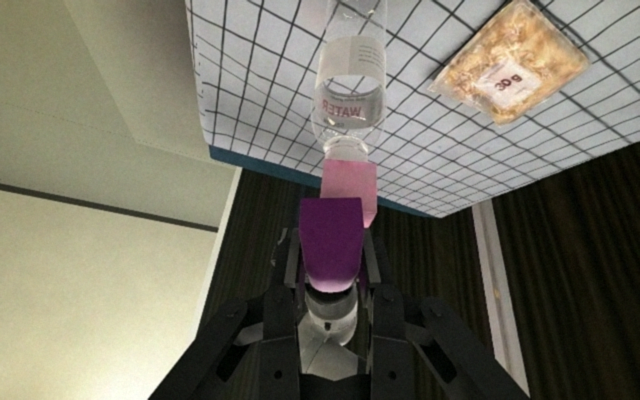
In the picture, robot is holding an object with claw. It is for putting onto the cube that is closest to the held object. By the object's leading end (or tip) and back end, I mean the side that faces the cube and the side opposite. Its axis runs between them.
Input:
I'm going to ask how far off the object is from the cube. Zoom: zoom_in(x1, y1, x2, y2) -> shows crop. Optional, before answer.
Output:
zoom_in(250, 120, 440, 310)
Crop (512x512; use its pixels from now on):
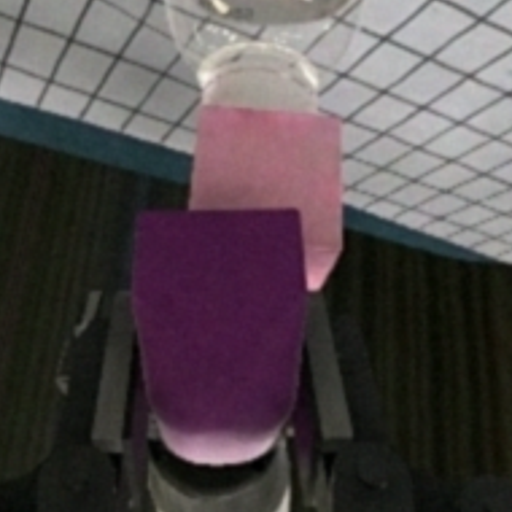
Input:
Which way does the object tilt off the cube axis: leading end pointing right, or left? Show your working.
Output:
Leading end at [218, 275]
30 mm back along its center line: [221, 410]
If it were straight, that would be at [204, 411]
The difference has a component of 16.8 px right
At about 4.87 px/mm, that's 16.8 / 4.87 = 3.4 mm
Its back end leans asin(3.4 / 30) = 7° that way, so its leading end points left
Answer: left
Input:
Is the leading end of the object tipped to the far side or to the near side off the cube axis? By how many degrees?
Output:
4° to the far side
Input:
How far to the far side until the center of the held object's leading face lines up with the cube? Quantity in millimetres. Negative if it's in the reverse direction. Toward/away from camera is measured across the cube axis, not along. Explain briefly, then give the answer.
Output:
Leading end at [218, 275], cube at [256, 272]
Gap along the axis ≈ 4.2 mm
Pushed straight on, it lands at [220, 257]
Its miss has a component of 11.4 px to the near side
Scale that way ≈ 1.47 px/mm
Offset = 11.4 / 1.47 = 7.8 mm
Answer: +7.8
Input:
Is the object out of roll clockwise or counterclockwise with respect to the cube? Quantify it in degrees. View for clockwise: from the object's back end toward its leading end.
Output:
1° counterclockwise
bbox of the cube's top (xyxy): [183, 237, 342, 301]
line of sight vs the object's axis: 67°
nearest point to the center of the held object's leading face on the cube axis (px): [254, 289]
